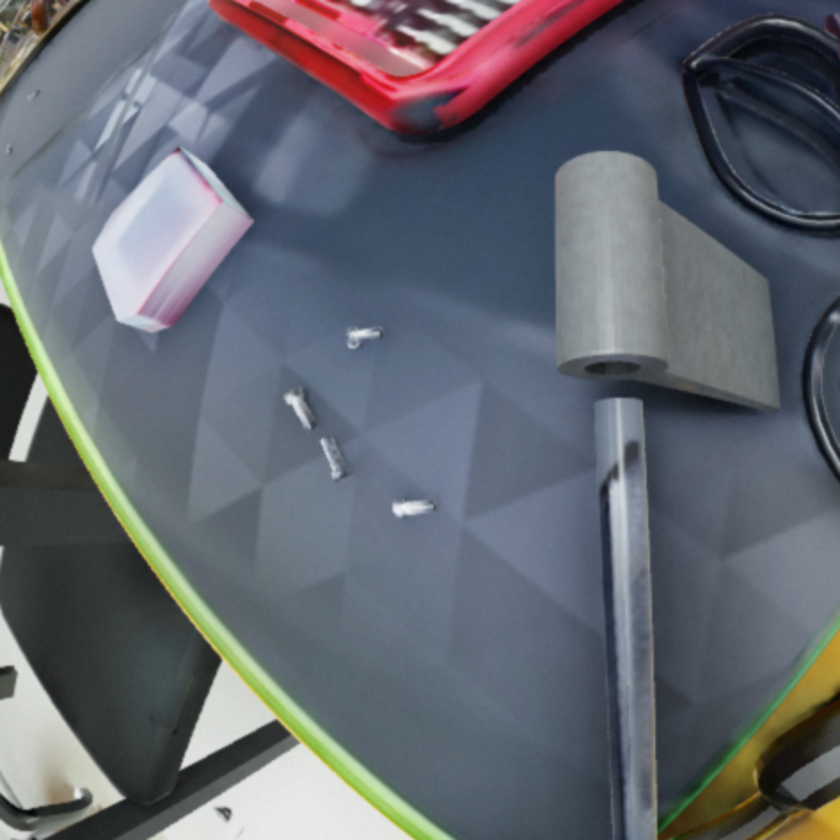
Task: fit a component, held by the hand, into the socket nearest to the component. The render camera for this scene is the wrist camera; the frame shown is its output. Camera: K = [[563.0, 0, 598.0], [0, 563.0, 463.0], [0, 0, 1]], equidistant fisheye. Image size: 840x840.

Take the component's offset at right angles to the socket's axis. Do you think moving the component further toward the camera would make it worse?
No
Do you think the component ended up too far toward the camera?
No
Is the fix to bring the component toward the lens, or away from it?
Toward the lens, 6.7 mm.
